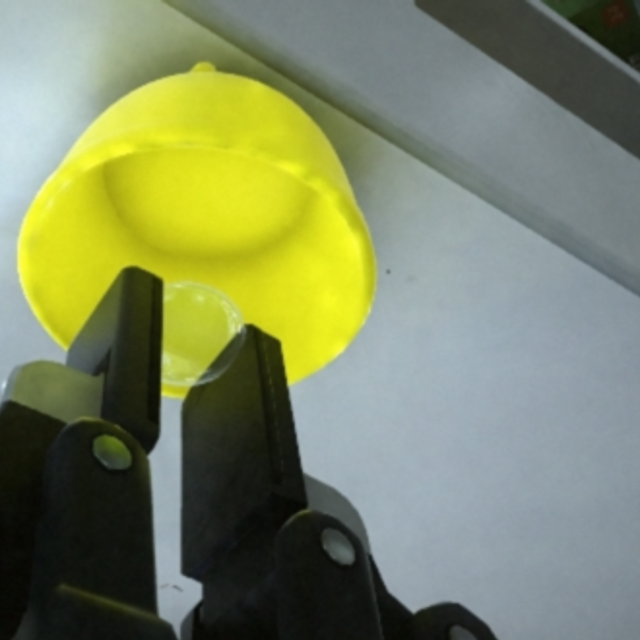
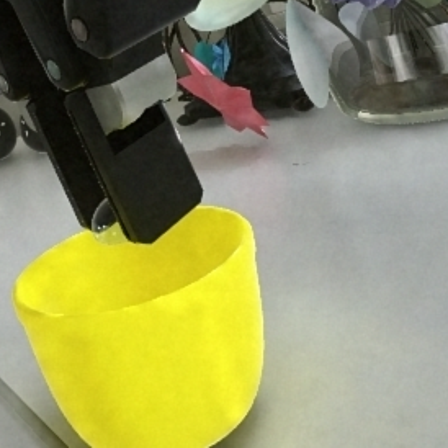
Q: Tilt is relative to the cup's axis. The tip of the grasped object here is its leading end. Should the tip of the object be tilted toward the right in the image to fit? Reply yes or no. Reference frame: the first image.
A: yes
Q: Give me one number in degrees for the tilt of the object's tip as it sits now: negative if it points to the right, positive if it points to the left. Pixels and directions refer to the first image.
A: +5°
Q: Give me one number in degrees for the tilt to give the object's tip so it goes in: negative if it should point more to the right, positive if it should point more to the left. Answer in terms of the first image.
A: -5°
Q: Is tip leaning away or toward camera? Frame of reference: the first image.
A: away
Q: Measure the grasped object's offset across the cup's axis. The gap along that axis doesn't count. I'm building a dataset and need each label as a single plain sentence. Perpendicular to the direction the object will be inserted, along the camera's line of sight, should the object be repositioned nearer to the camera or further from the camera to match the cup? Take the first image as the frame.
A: It should be repositioned nearer to the camera.
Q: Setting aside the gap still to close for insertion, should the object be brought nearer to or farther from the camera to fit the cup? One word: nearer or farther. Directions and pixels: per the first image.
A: nearer
